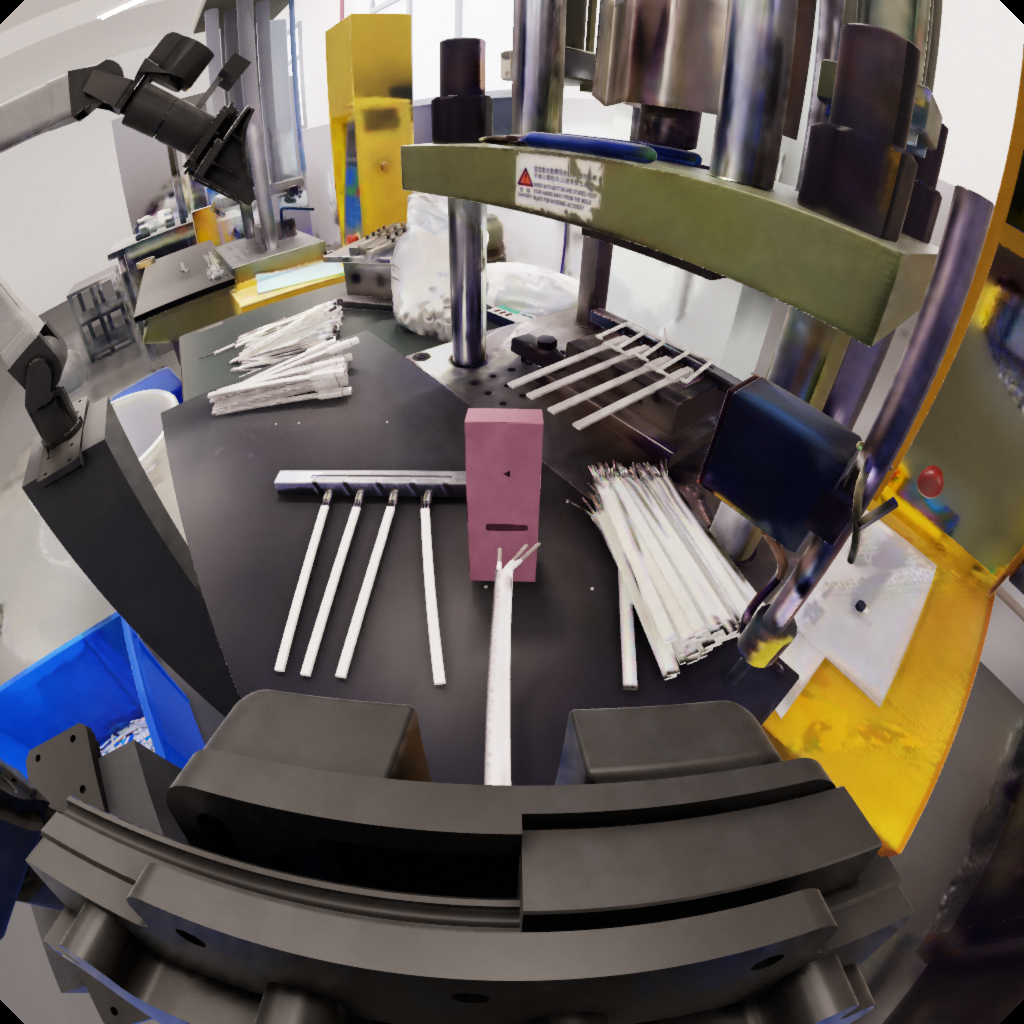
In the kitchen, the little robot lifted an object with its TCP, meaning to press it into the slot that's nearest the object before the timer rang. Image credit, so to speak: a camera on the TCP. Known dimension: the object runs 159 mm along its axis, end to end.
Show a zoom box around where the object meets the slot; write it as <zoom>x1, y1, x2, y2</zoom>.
<zoom>450, 440, 680, 670</zoom>
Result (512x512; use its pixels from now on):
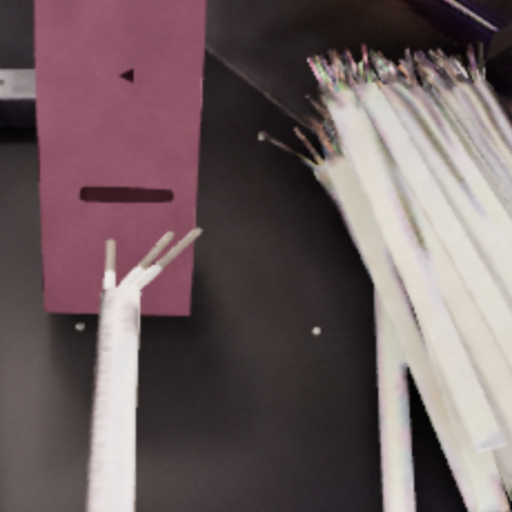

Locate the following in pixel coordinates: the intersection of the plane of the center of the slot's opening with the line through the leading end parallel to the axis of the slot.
(154, 169)

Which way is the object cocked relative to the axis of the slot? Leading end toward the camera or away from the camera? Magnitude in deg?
0 degrees

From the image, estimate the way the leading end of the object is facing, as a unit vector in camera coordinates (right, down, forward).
[0.00, -0.52, 0.85]

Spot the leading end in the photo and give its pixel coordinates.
(154, 237)

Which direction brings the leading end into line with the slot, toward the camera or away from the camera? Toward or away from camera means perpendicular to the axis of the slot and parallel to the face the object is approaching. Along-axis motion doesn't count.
away

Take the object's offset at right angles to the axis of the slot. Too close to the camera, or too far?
Too close.

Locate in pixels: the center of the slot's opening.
(126, 195)

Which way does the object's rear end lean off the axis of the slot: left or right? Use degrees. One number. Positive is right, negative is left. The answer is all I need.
+1

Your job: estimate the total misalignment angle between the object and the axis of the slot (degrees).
1 degree
